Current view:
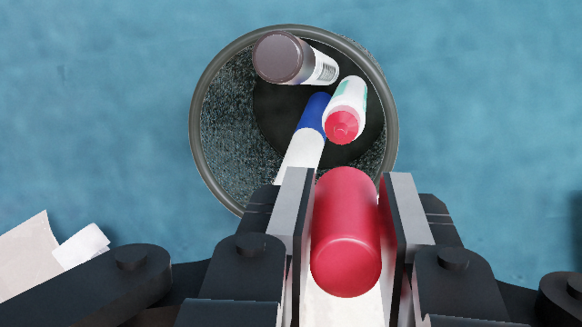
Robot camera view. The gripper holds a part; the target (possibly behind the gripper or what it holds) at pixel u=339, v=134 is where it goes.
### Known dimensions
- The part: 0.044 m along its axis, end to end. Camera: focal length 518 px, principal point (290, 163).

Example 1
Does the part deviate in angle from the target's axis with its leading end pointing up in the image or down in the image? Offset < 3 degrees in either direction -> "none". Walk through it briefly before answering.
Leading end at (344, 196)
30 mm back along its center line: (345, 240)
If it were straight, that would be at (333, 238)
The difference has a component of 0.9 px down in the image
At about 4.18 px/mm, that's 0.9 / 4.18 = 0.2 mm
Its back end leans asin(0.2 / 30) = 0° that way
Answer: none
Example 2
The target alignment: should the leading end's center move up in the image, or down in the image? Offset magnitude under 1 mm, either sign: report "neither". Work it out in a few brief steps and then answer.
Leading end at (344, 196), target at (339, 134)
Gap along the axis ≈ 34.6 mm
Pushed straight on, it lands at (353, 164)
Its miss has a component of 30.3 px down in the image
Scale that way ≈ 2.87 px/mm
Offset = 30.3 / 2.87 = 10.6 mm
Answer: up
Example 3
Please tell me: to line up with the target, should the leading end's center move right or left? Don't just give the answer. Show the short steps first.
Leading end at (344, 196), target at (339, 134)
Gap along the axis ≈ 34.6 mm
Pushed straight on, it lands at (353, 164)
Its miss has a component of 15.0 px right
Scale that way ≈ 2.96 px/mm
Offset = 15.0 / 2.96 = 5.1 mm
Answer: left
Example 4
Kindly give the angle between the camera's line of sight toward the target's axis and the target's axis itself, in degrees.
13
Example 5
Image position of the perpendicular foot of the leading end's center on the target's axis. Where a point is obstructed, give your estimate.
(327, 159)
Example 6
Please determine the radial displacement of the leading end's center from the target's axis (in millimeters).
11.7
